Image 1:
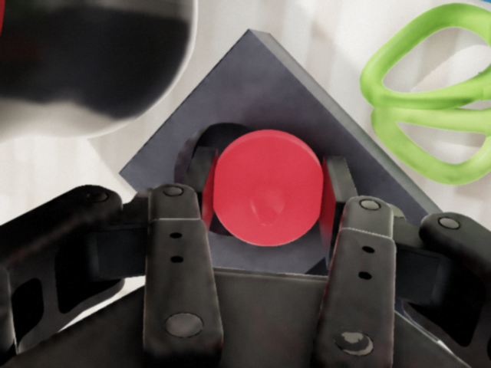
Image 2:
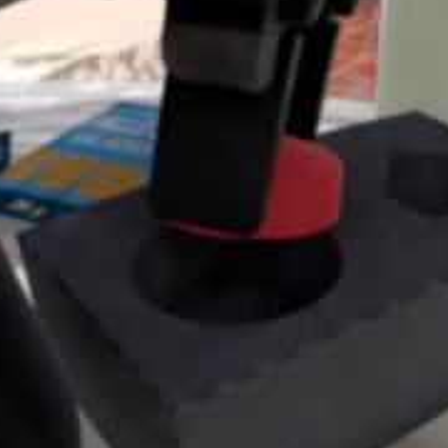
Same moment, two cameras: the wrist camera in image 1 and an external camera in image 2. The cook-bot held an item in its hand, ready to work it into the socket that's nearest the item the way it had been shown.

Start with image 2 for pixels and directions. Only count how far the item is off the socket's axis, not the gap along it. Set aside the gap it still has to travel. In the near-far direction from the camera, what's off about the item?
It's too far from the camera.

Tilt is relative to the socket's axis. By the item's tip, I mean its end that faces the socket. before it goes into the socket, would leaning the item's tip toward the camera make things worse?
yes

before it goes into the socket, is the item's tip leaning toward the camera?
yes

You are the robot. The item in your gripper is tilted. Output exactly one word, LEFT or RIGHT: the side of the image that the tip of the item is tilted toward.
LEFT

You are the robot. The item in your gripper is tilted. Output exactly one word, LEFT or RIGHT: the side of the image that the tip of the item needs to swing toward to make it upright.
RIGHT

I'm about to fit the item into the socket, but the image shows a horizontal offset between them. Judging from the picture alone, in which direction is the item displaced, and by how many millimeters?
Right, 2.7 mm.

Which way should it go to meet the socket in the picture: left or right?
Left
